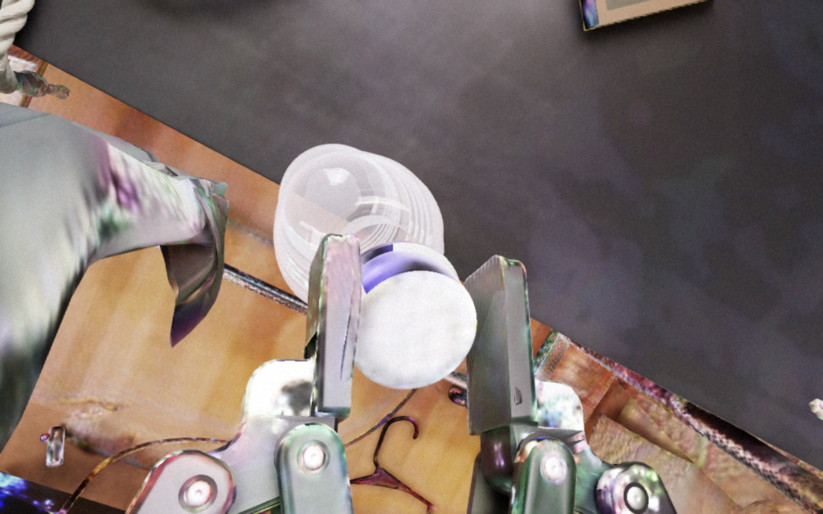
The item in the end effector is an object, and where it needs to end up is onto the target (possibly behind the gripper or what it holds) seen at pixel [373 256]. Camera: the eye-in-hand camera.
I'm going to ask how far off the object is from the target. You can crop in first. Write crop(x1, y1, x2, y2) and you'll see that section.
crop(190, 140, 470, 420)
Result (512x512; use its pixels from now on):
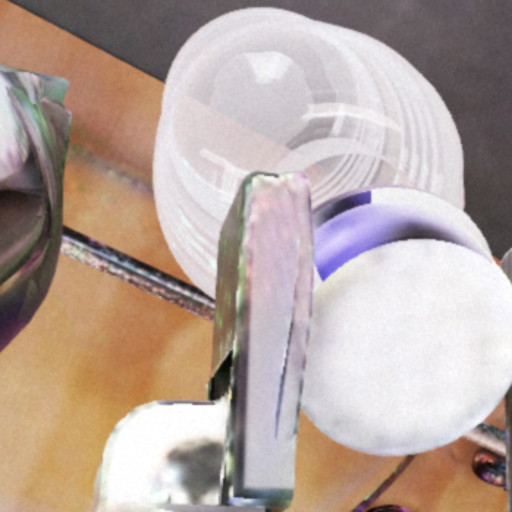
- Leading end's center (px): (379, 294)
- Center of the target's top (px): (336, 212)
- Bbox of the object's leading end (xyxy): [261, 182, 491, 397]
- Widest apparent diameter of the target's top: 214 px
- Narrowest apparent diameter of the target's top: 204 px
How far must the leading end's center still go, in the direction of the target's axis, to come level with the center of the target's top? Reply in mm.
Hard to tell when looking along the axis: probably 35 to 54 mm. A side view would help.
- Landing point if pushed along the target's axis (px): (337, 230)
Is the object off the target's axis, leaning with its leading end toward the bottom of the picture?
No
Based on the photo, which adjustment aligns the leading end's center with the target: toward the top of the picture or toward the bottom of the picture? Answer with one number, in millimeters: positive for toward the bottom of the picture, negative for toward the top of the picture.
-3.2
